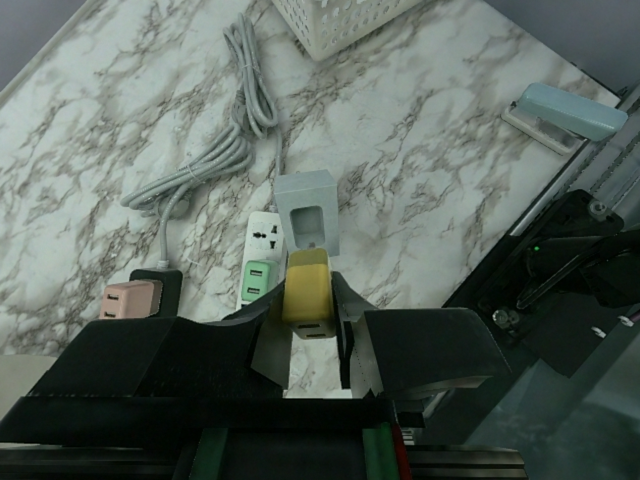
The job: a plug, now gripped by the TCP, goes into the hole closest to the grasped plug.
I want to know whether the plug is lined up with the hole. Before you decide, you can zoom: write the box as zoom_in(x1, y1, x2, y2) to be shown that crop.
zoom_in(190, 130, 400, 340)
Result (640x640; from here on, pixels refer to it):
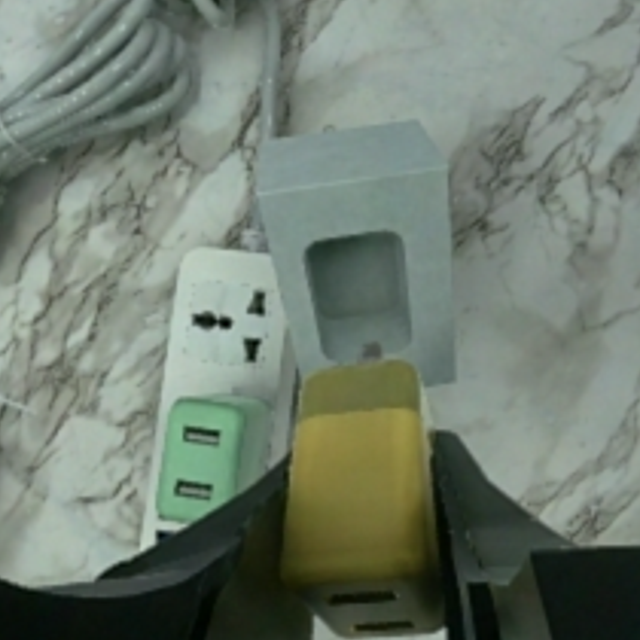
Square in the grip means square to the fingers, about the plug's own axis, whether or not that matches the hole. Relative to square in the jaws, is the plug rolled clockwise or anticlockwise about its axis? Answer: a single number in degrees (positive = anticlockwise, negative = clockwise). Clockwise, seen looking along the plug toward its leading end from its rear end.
6
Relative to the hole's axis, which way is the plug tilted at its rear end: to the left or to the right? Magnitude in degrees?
10° left
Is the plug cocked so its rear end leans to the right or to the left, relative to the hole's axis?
left
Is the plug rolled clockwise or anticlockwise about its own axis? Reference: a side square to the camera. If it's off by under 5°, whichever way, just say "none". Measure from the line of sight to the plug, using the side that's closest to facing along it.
anticlockwise
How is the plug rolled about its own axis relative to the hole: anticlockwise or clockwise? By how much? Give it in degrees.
7° anticlockwise
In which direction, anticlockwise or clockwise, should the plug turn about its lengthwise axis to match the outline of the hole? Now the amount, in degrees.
7° clockwise
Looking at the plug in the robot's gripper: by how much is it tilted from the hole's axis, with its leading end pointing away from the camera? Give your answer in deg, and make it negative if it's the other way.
-12
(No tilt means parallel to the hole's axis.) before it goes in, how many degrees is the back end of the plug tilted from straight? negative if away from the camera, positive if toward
-12°
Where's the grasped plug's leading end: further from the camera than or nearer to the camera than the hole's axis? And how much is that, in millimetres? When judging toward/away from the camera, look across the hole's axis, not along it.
4 mm nearer
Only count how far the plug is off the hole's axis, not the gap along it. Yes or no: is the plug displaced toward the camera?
Yes
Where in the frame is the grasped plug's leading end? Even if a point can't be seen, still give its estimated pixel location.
[376, 359]
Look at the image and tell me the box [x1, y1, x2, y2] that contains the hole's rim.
[299, 227, 413, 364]
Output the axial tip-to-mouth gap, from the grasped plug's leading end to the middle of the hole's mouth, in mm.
36
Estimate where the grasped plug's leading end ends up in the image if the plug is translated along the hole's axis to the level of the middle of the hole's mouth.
[361, 290]
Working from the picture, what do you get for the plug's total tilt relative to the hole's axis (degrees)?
16
